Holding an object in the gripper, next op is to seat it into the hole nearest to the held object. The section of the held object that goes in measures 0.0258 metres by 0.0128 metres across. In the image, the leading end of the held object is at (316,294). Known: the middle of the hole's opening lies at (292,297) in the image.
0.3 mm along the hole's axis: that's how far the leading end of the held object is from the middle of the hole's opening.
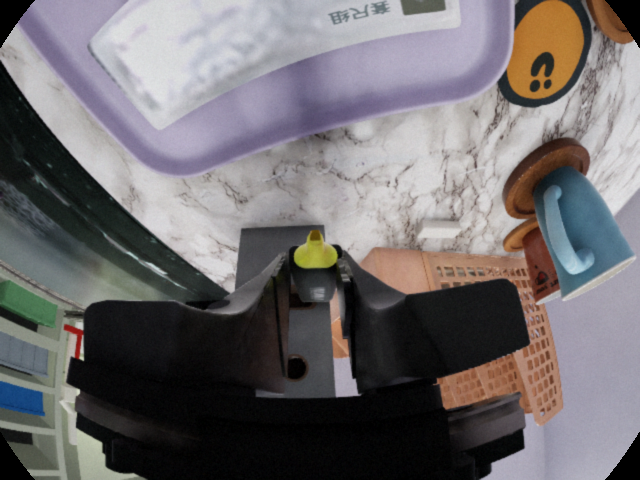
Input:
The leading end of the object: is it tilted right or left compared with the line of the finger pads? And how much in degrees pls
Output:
left, 4°

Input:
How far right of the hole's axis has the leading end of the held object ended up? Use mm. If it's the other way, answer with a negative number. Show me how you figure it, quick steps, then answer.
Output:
Leading end at (316,294), hole at (292,297)
Gap along the axis ≈ 0.3 mm
Pushed straight in, it lands at (316,294)
Its miss has a component of 24.0 px right
Scale that way ≈ 1.29 px/mm
Offset = 24.0 / 1.29 = 18.6 mm
Answer: 18.6

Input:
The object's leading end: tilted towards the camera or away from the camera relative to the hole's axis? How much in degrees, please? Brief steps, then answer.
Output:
If it were straight, the object would be seen about 19° from end-on
It's seen about 15° from end-on
Its back end leans 19 - 15 = 4° towards the camera, so its leading end points away from the camera
Answer: away, 4°

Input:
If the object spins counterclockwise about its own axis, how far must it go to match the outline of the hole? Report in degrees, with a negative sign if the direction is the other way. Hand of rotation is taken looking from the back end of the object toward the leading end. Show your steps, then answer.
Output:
Across its leading end, its midline runs from (300,295) to (332,294)
Matched to the hole, that would run from (300,295) to (332,293)
So it's rolled about 0°
Answer: 0
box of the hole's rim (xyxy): [273, 286, 312, 308]
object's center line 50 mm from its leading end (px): (315,272)
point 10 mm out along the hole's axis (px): (291,293)
